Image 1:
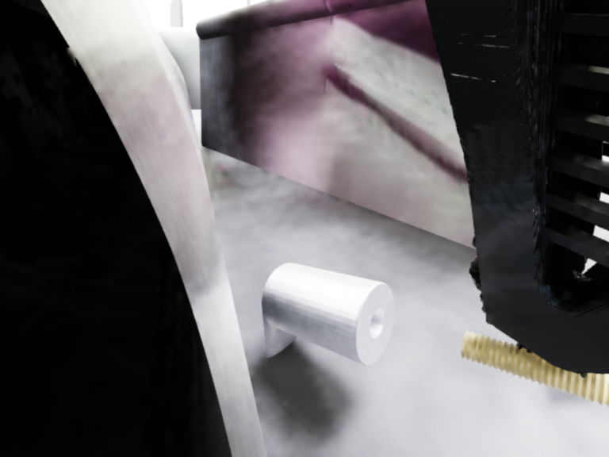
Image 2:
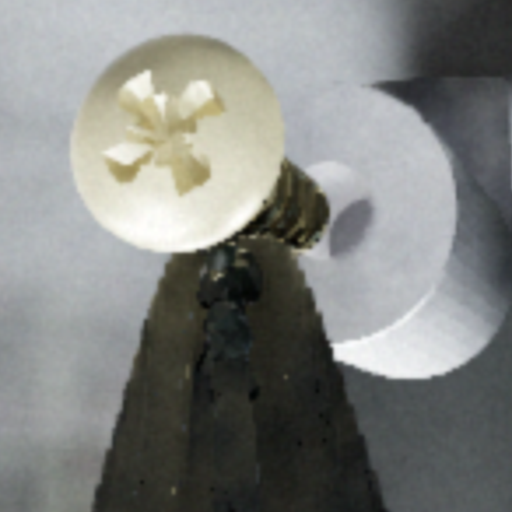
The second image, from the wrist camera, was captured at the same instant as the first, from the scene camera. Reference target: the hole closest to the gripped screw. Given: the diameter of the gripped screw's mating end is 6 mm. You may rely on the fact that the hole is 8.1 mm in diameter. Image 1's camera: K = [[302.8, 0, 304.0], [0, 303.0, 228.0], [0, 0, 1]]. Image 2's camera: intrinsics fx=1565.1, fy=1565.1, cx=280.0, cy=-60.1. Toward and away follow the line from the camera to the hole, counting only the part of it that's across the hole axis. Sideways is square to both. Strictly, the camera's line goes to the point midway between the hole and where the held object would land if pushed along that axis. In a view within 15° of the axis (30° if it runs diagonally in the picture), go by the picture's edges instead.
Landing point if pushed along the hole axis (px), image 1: (370, 315)
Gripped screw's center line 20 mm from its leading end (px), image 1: (594, 383)
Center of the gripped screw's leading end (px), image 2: (287, 214)
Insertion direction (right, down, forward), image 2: [0.27, 0.33, 0.91]
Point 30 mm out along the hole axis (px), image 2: (216, 133)
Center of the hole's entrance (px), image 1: (377, 323)
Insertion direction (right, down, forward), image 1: [-0.76, -0.08, 0.65]
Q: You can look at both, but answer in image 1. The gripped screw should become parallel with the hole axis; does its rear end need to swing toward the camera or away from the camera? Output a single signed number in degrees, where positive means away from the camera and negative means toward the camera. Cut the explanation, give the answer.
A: +1
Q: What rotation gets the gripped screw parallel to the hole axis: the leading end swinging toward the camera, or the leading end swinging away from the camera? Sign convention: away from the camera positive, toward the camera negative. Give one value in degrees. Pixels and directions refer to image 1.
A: -1
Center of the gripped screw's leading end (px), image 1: (465, 344)
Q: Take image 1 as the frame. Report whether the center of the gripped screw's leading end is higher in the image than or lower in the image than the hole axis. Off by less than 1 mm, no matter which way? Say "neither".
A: Higher
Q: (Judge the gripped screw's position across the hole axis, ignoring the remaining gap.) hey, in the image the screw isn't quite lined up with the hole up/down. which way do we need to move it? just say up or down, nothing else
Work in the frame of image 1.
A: down
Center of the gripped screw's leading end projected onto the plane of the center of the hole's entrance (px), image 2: (360, 259)
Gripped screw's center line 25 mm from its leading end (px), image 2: (176, 141)
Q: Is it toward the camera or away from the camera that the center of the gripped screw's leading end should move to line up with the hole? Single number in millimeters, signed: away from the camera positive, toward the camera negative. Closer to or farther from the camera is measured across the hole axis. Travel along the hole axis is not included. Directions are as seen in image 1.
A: +5
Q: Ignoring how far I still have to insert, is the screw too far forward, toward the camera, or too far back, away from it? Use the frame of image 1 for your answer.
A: It's too far forward.
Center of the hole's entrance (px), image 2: (326, 210)
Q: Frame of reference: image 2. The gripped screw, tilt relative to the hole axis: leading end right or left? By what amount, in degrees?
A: Left, 1 deg
